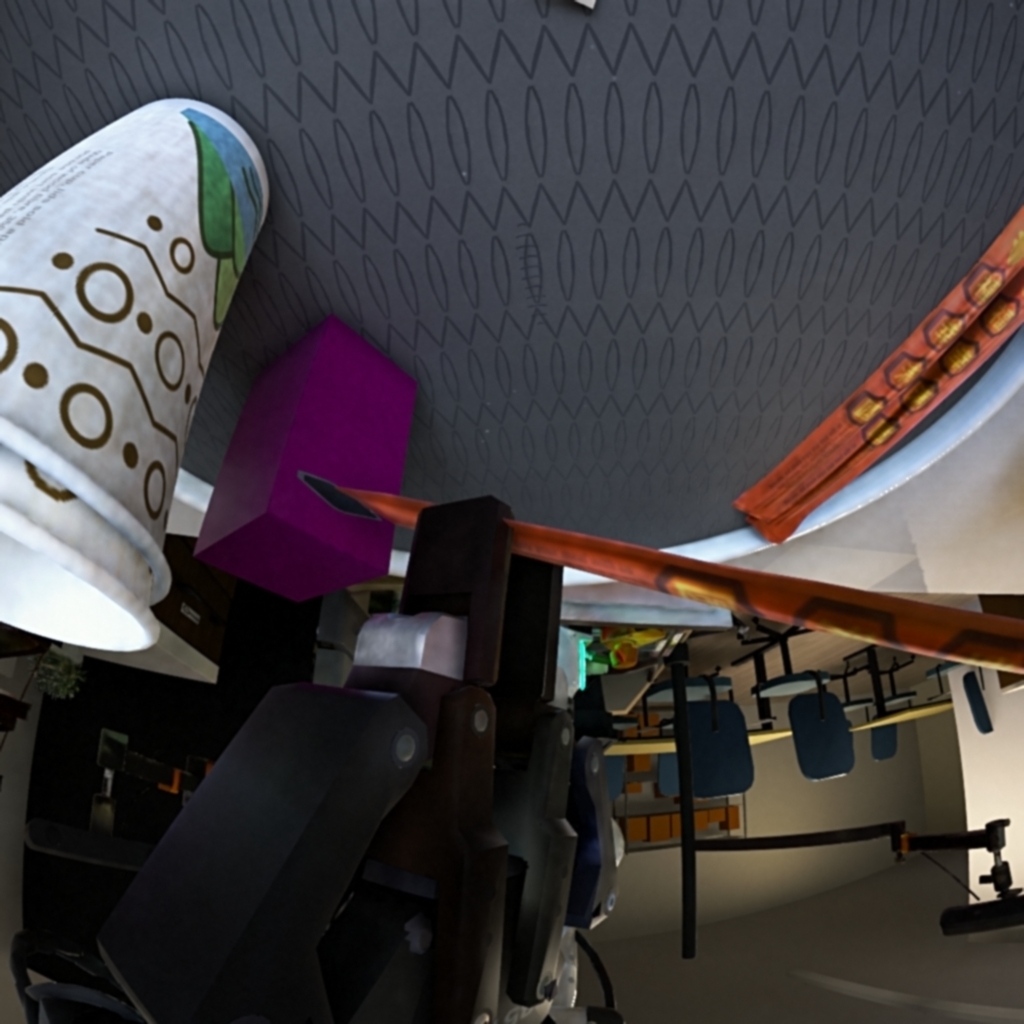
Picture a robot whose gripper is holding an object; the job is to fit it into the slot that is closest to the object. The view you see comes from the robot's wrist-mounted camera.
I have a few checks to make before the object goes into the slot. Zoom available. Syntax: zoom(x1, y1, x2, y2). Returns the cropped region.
zoom(120, 180, 600, 660)
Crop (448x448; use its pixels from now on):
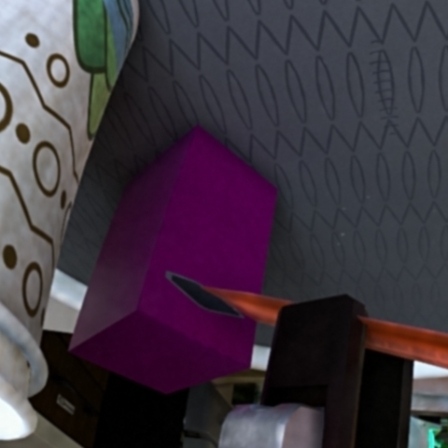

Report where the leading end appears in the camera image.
(229, 304)

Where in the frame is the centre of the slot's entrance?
(206, 298)

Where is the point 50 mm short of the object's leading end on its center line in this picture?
(352, 333)

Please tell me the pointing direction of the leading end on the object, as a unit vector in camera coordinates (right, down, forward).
[-0.79, -0.15, 0.60]

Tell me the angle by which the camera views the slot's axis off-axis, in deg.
43°

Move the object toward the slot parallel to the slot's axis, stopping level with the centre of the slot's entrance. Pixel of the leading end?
(219, 308)

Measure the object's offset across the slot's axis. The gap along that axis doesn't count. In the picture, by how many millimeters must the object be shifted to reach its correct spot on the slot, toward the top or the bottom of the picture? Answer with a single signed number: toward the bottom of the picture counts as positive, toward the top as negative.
-4.6 mm

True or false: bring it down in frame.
False

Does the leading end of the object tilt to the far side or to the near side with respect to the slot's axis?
Far side

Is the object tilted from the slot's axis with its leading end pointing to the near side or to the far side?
Far side

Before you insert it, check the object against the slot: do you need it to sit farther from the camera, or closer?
Closer

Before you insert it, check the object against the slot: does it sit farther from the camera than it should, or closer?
Farther

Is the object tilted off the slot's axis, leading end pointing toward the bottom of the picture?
No

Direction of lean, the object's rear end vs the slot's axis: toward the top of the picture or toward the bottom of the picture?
Down
